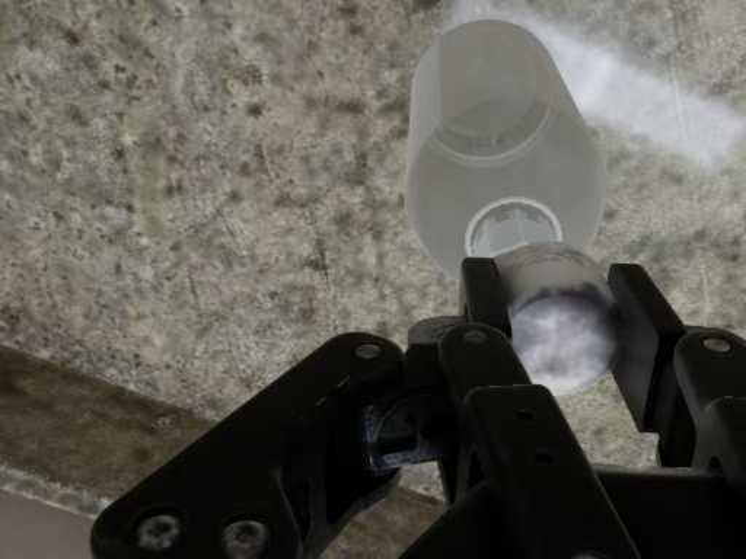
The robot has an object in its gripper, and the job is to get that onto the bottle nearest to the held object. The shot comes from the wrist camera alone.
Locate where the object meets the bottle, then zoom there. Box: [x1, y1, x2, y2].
[370, 170, 640, 440]
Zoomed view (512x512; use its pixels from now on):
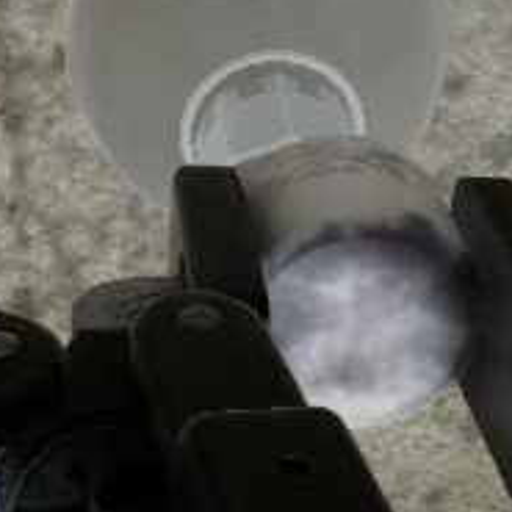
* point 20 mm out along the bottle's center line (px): (302, 292)
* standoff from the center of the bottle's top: 17.9 mm
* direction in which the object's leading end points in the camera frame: [0.06, -0.43, 0.90]
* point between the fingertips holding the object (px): (335, 239)

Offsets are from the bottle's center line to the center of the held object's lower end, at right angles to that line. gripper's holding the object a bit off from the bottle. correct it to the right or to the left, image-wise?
to the left
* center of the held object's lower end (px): (329, 239)
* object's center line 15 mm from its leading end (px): (349, 299)

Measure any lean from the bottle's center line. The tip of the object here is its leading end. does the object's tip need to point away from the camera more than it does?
no

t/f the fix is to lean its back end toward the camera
false
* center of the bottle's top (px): (286, 209)

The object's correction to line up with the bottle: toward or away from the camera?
Away
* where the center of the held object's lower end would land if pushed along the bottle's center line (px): (312, 168)
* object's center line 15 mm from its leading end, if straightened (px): (346, 310)

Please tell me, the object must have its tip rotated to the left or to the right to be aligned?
To the right.

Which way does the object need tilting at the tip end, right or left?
Right
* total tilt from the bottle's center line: 6°
